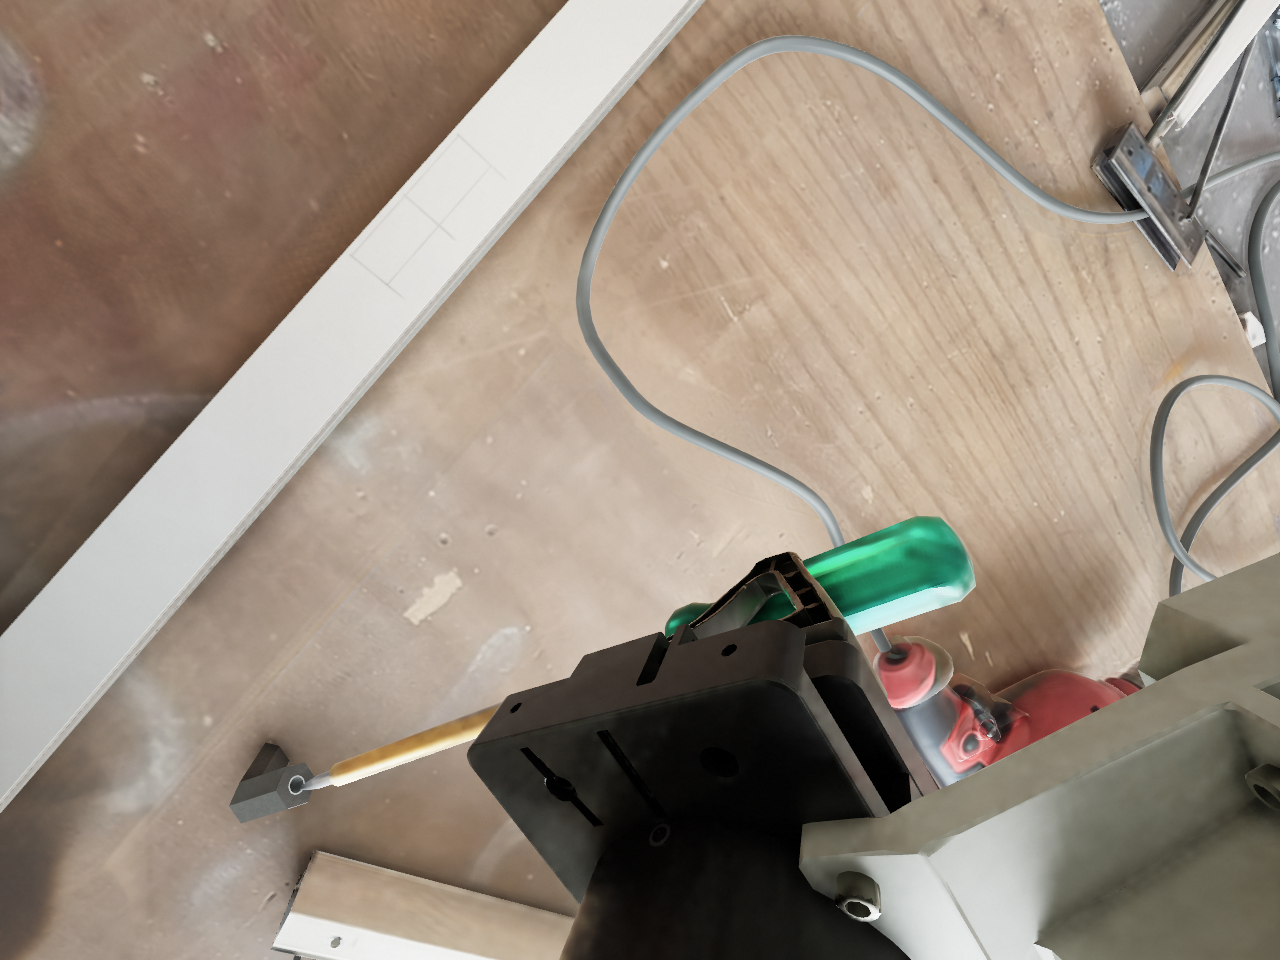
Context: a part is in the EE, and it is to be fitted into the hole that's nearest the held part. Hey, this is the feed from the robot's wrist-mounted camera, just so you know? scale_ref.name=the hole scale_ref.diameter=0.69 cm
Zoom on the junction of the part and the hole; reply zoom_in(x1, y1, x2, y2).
zoom_in(280, 740, 380, 840)
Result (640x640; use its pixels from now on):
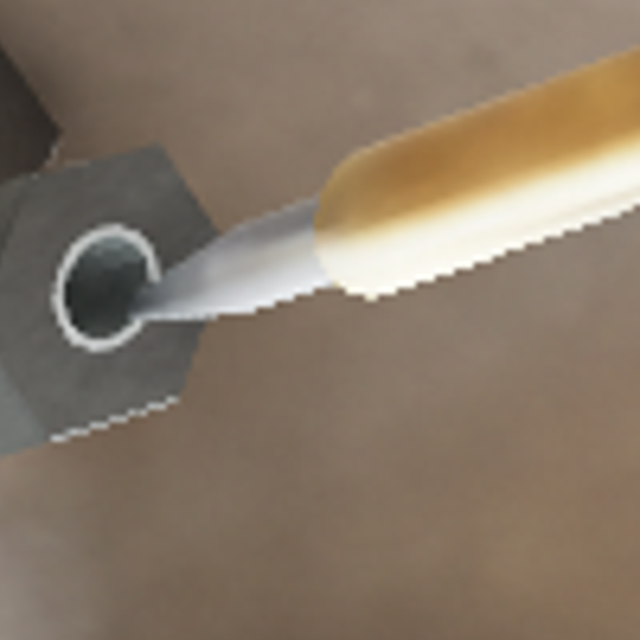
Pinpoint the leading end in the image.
x=140, y=305
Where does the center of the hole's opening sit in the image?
x=106, y=287
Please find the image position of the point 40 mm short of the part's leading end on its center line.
x=511, y=171
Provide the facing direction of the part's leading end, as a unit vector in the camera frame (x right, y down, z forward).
[-0.84, 0.42, 0.34]
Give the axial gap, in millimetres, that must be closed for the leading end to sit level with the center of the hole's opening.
2 mm
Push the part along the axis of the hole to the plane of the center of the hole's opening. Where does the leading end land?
x=117, y=313
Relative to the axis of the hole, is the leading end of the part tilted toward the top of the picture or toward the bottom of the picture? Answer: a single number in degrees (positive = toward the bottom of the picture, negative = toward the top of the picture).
1
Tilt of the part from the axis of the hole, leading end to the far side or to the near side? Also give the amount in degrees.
far side, 5 deg
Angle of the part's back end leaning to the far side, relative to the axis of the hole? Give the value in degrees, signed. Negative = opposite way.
-5
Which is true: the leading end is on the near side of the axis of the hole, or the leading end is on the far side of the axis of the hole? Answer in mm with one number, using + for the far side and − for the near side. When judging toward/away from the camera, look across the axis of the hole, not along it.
1
